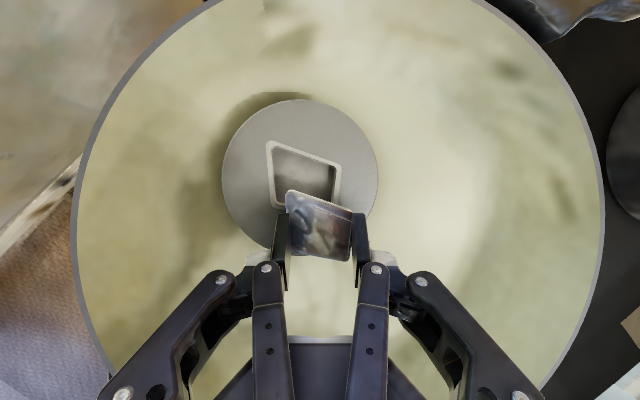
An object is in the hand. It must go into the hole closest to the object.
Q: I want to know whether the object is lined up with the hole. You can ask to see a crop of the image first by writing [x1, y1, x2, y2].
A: [190, 50, 450, 310]
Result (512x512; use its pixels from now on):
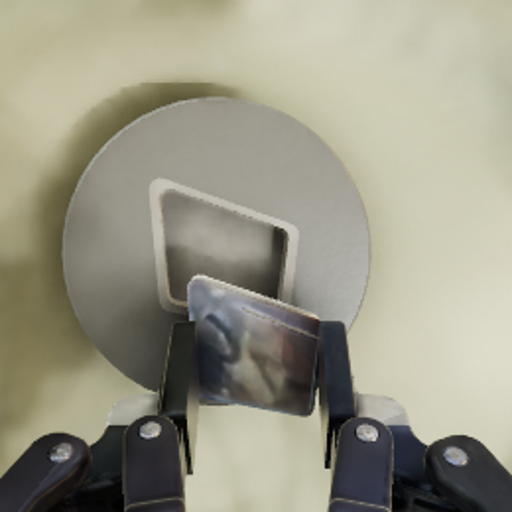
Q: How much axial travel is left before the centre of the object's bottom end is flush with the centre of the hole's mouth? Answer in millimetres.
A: Hard to tell when looking along the axis: about 0 to 9 mm. A look from the side would help.
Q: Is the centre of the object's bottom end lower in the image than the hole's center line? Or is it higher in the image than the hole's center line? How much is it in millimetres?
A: 25.5 mm lower
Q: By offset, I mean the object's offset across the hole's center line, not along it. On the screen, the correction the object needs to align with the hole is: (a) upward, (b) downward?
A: (a) upward
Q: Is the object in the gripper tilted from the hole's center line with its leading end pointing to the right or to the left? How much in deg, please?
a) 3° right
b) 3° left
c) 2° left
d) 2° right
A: a
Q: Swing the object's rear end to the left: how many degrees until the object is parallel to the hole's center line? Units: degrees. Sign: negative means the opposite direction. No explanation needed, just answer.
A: -3
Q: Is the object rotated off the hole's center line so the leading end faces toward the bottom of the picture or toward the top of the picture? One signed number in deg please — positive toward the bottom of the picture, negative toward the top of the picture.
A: +1
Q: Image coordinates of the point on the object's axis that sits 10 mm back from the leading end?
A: (251, 346)
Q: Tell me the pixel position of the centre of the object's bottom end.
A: (250, 339)
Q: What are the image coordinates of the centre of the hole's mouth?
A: (220, 257)
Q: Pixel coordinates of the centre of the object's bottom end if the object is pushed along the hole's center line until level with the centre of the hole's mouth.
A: (249, 336)
